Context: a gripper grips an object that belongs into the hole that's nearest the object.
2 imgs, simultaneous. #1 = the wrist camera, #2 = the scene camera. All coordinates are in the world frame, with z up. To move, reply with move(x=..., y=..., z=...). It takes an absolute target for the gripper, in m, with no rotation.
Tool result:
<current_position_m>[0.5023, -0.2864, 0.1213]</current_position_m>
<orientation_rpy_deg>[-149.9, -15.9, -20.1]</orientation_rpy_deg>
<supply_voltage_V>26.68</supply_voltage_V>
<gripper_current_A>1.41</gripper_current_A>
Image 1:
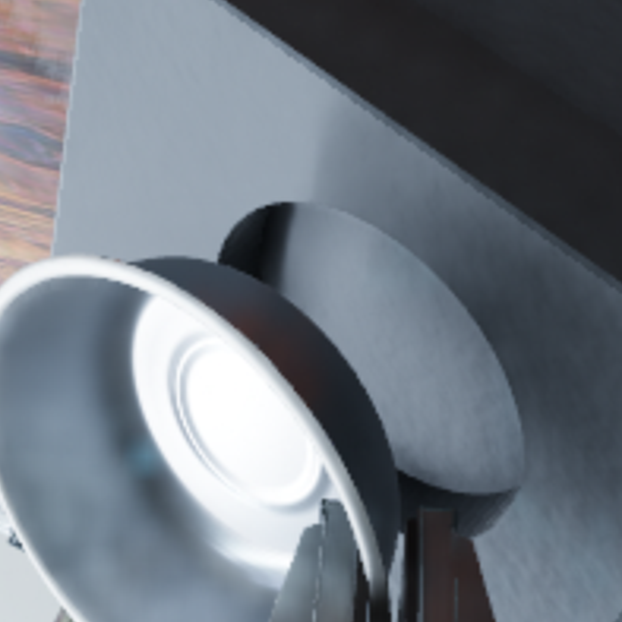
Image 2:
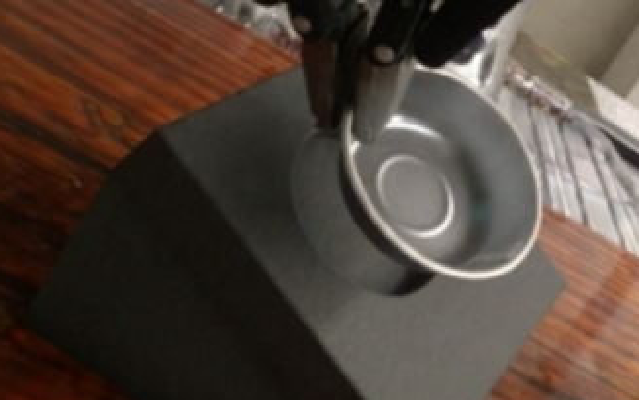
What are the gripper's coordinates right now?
[0.5023, -0.2864, 0.1213]
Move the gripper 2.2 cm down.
move(x=0.5023, y=-0.2864, z=0.0993)
